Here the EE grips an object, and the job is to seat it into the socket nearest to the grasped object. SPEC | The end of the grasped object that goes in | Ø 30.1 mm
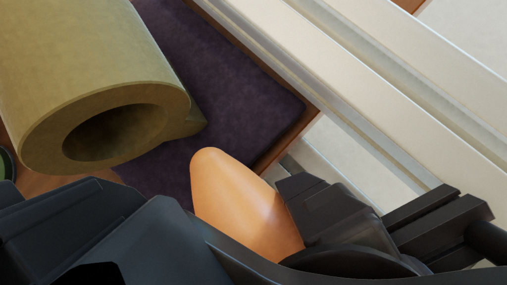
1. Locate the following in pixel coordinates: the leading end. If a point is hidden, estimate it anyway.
(200, 150)
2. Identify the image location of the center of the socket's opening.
(121, 134)
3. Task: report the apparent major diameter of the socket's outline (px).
112 px
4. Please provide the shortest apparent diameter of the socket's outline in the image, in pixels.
47 px
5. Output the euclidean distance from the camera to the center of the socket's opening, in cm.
10.1 cm
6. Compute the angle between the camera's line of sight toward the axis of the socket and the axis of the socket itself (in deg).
64°
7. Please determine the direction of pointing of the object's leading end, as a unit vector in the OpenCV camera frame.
[-0.55, -0.82, 0.17]
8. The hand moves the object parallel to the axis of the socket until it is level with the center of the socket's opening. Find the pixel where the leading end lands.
(174, 107)
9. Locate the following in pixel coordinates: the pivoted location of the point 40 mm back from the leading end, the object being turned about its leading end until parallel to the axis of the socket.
(258, 248)
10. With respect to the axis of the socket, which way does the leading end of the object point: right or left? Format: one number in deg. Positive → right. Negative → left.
-1
